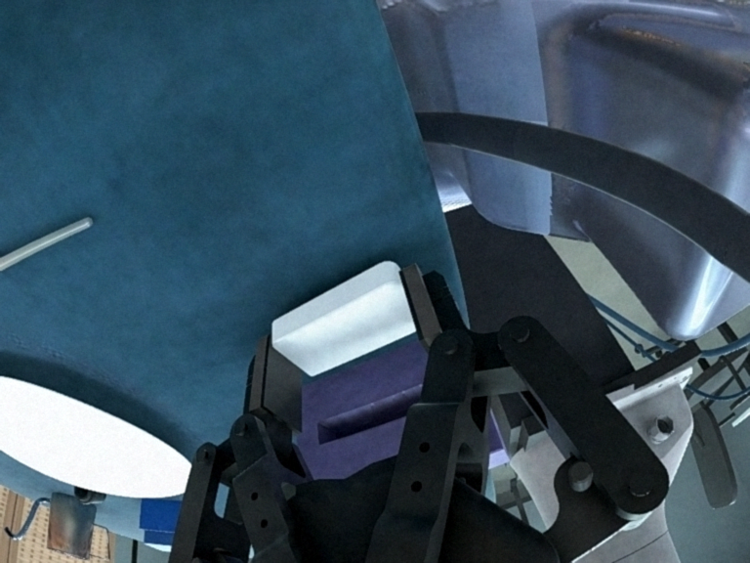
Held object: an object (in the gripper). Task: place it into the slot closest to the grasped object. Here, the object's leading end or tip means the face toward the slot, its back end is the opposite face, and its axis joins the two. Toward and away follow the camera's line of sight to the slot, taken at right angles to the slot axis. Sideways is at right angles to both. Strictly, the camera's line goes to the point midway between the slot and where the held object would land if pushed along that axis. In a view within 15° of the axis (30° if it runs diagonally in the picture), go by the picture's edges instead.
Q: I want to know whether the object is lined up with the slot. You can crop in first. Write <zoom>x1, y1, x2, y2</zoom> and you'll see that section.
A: <zoom>250, 210, 510, 470</zoom>
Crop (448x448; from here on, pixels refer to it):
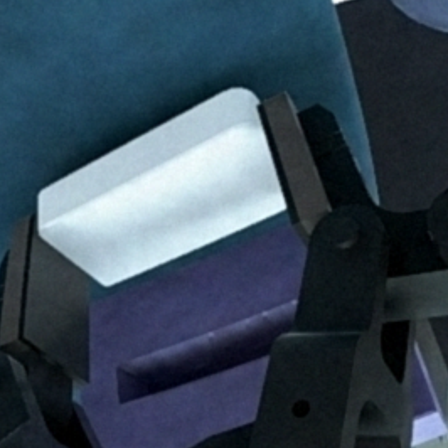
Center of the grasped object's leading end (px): x=199, y=227
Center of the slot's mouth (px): x=205, y=355
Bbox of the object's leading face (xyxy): [102, 161, 311, 288]
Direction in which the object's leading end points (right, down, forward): [0.43, 0.59, 0.68]
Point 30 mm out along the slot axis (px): x=150, y=311
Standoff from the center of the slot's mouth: 31 mm
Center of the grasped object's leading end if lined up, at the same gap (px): x=148, y=309
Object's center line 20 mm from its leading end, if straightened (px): x=160, y=182
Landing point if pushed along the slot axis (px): x=248, y=282
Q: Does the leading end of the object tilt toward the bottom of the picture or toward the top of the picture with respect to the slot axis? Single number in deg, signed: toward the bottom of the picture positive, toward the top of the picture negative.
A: -1
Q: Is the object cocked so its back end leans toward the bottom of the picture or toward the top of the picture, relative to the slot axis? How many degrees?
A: 1 degree down
